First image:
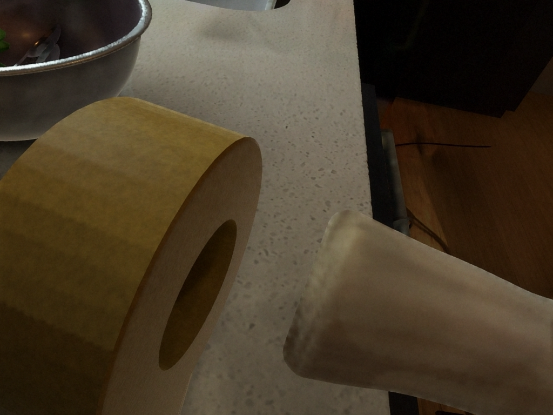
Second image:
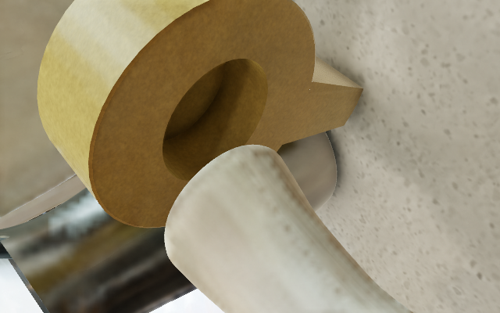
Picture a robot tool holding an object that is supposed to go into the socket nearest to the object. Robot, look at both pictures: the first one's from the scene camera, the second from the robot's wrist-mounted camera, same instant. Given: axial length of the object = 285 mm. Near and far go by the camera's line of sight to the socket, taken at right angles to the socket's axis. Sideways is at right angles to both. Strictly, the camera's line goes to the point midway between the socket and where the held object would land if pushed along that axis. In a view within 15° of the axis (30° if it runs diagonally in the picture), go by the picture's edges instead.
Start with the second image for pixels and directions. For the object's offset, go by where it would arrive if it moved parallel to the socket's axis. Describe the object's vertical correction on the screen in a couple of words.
Move it up
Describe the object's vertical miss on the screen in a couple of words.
Too far down
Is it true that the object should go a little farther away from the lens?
Yes
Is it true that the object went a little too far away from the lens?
No
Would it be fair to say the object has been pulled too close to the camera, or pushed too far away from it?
pulled
